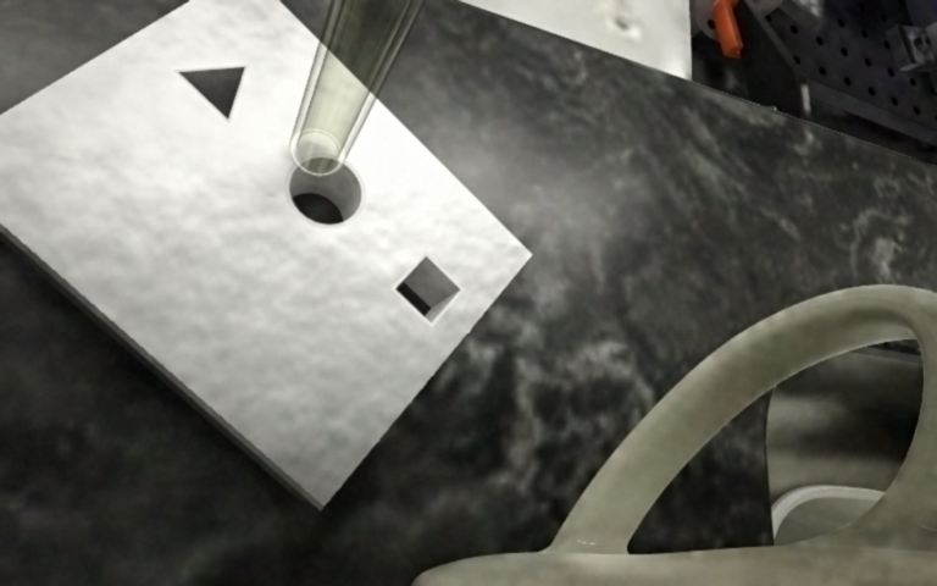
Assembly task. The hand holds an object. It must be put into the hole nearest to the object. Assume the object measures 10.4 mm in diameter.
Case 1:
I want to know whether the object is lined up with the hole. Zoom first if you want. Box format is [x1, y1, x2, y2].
[190, 10, 450, 270]
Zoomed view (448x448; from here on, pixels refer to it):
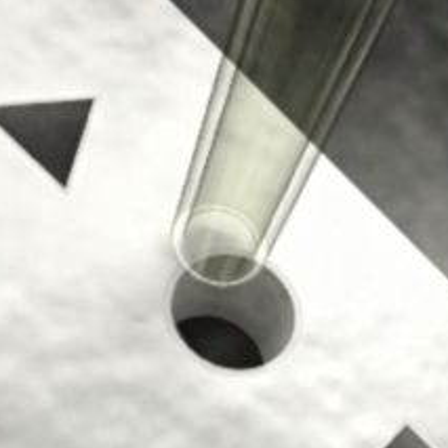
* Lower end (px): (219, 244)
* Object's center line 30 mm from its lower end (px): (281, 88)
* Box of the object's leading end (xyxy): [169, 200, 266, 289]
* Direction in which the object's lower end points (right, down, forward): [-0.40, 0.23, 0.89]
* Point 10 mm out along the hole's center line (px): (251, 273)
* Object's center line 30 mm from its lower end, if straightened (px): (276, 85)
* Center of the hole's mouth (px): (234, 311)

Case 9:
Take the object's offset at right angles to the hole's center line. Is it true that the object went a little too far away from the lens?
Yes
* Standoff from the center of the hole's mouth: 3.0 mm
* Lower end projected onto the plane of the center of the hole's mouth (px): (214, 256)
